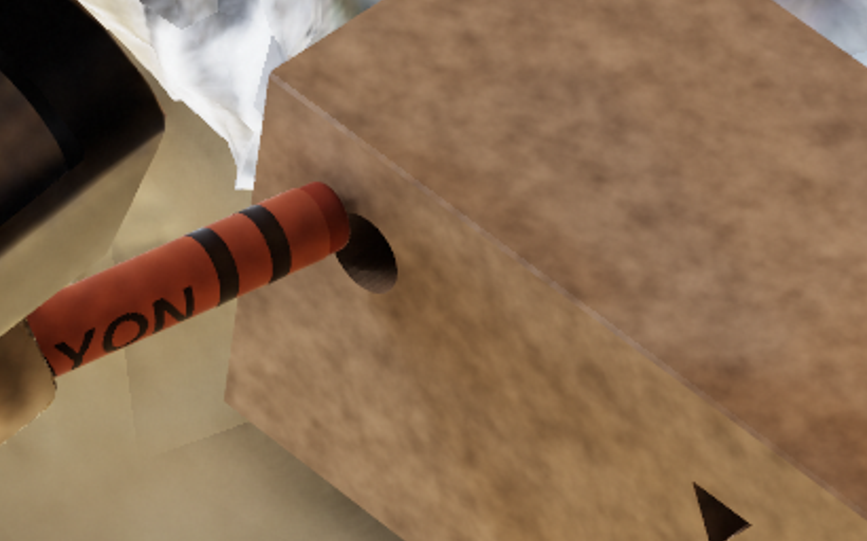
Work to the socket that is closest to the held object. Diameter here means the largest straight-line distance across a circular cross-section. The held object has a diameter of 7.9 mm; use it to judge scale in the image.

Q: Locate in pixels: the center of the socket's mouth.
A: [364, 253]
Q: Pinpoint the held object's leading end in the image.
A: [331, 213]
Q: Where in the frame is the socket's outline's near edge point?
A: [385, 238]
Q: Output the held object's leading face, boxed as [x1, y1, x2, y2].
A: [309, 179, 352, 248]
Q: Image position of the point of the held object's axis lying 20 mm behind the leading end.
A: [171, 283]
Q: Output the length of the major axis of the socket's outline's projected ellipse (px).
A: 91
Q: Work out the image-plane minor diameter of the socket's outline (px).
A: 52
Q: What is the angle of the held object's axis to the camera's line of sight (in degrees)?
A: 62
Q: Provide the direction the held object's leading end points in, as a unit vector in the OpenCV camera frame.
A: [0.79, -0.39, 0.47]
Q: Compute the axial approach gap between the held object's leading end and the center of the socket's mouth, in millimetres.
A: 1.8
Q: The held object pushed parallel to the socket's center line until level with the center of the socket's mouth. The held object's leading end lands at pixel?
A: [343, 205]
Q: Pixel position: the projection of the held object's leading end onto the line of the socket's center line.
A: [352, 261]
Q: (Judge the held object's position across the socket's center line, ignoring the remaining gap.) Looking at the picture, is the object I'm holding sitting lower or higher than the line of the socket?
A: higher
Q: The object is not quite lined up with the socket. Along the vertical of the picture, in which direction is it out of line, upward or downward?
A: Upward
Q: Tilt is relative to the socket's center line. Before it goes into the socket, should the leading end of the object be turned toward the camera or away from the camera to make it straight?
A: away
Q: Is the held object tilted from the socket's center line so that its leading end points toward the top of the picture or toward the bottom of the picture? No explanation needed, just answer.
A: down
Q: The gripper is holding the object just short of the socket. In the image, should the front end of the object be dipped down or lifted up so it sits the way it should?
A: up
